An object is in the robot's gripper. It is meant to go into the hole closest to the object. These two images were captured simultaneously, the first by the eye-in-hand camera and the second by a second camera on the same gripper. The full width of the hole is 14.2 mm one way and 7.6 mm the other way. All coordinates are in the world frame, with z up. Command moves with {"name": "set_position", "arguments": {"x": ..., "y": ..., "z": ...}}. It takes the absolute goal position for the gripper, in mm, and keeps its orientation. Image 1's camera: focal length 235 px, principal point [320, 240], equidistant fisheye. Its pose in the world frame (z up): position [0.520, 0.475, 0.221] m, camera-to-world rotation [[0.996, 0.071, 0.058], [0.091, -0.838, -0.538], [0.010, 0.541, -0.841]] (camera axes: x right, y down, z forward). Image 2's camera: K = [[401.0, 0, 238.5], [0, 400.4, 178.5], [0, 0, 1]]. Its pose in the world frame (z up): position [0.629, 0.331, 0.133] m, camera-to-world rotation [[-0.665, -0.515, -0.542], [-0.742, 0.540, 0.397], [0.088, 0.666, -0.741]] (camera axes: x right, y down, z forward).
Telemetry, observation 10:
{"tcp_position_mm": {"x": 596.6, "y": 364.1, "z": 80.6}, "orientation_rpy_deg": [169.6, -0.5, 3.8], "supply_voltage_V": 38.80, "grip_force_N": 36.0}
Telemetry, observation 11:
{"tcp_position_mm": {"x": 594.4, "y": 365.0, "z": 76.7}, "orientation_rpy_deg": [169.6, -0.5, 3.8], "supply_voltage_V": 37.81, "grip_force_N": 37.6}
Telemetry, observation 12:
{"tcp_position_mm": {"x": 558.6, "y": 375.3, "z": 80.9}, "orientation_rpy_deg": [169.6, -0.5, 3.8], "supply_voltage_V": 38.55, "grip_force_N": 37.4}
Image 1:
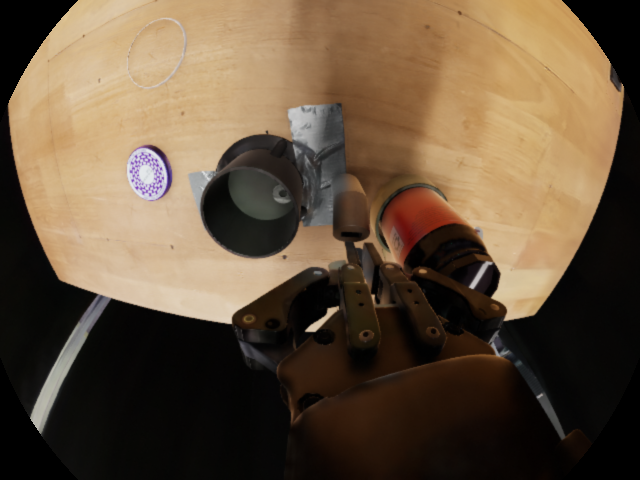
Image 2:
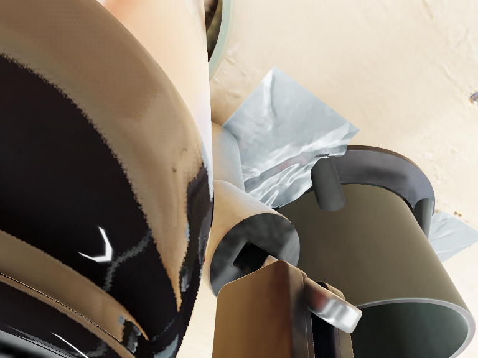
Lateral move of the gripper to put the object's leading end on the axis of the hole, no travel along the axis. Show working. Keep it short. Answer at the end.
Now at {"x": 558.6, "y": 375.3, "z": 80.9}
Move by {"x": -3.8, "y": 1.5, "z": 0.9}
x: 558.6 - 3.8 = 554.8
y: 375.3 + 1.5 = 376.8
z: 80.9 + 0.9 = 81.8
=> {"name": "set_position", "arguments": {"x": 554.8, "y": 376.8, "z": 81.8}}
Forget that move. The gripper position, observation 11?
{"x": 594.4, "y": 365.0, "z": 76.7}
